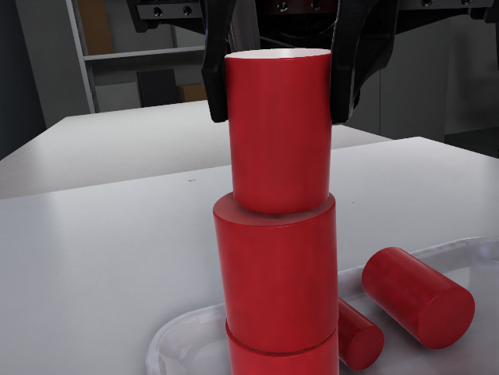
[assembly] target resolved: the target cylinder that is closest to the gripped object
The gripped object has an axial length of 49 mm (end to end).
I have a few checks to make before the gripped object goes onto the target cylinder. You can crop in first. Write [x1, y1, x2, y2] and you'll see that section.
[130, 20, 380, 270]
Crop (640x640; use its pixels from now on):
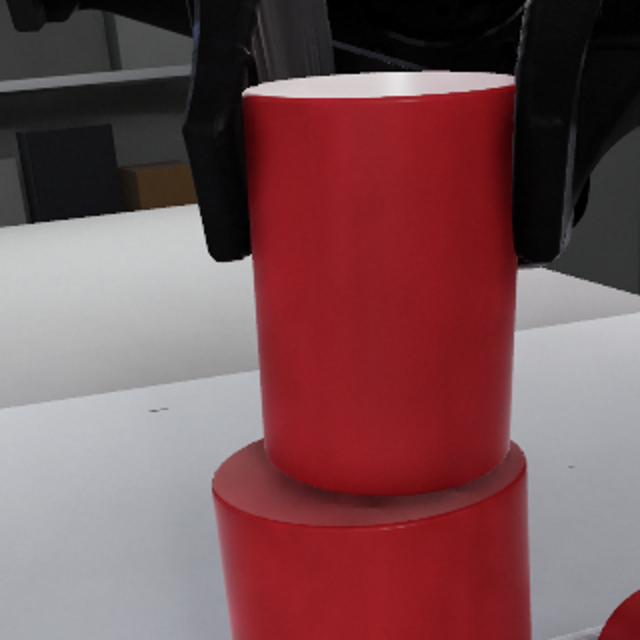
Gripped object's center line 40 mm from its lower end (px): (382, 157)
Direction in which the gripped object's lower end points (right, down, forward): [0.04, 0.92, 0.40]
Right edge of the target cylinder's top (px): (526, 451)
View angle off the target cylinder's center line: 70 deg
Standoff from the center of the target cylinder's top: 2.5 mm
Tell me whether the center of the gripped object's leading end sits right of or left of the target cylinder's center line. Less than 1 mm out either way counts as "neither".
Right
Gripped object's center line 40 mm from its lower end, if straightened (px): (364, 155)
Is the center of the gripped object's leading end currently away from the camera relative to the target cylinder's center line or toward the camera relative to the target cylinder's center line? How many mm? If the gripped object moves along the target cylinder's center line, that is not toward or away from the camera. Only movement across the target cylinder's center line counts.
Away, 1.2 mm
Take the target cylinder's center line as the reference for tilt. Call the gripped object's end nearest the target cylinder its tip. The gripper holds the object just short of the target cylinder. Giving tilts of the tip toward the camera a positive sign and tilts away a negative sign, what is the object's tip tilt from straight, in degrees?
-5°
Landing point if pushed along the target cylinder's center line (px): (387, 458)
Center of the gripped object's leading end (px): (385, 442)
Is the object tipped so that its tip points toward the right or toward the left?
Its tip points toward the left.
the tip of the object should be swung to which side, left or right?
right
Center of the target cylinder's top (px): (367, 462)
